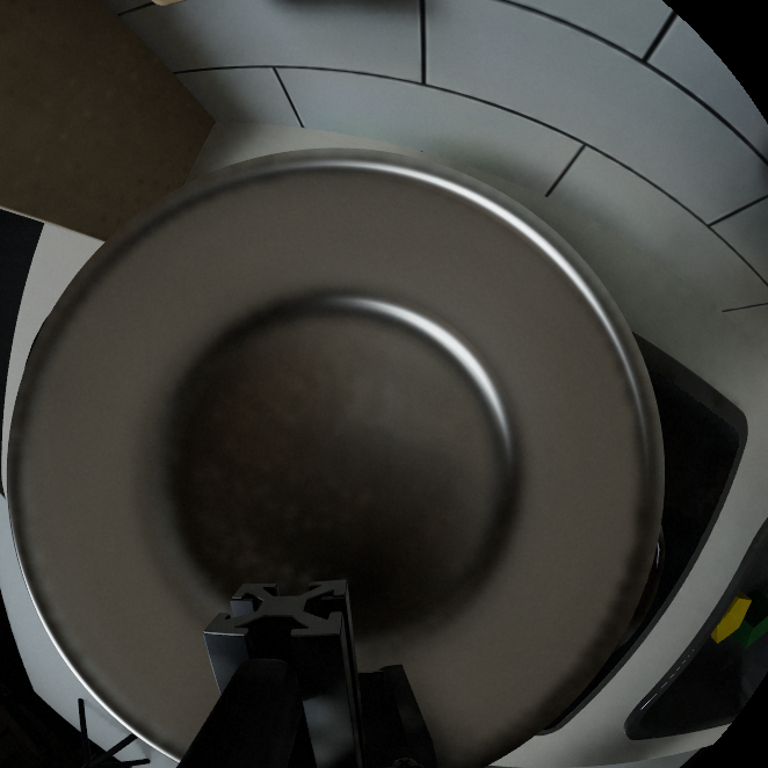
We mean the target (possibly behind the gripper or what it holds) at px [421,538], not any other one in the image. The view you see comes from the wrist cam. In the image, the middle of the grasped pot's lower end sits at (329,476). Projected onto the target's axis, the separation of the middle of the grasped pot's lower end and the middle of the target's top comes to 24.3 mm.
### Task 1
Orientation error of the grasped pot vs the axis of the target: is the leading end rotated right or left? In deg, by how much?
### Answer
4° left
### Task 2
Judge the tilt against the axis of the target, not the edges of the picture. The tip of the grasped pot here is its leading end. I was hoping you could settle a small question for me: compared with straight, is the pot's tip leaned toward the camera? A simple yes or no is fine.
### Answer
No
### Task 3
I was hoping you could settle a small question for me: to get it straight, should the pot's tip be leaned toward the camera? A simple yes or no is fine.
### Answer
Yes
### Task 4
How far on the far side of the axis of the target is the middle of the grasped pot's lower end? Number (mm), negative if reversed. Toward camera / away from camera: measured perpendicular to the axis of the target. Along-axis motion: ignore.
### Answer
-25.4
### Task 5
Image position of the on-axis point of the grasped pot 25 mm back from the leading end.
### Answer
(318,478)
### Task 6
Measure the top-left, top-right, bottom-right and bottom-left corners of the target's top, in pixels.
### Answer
(190,201), (742,434), (551,730), (103,553)
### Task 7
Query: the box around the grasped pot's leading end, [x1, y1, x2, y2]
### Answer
[166, 306, 504, 643]
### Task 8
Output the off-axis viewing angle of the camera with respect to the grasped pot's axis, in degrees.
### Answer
5
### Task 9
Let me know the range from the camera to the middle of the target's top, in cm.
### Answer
13.2 cm
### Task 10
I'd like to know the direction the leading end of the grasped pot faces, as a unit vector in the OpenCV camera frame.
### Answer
[0.11, 0.20, 0.97]
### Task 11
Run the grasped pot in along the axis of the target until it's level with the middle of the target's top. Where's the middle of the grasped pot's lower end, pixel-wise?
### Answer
(344,456)
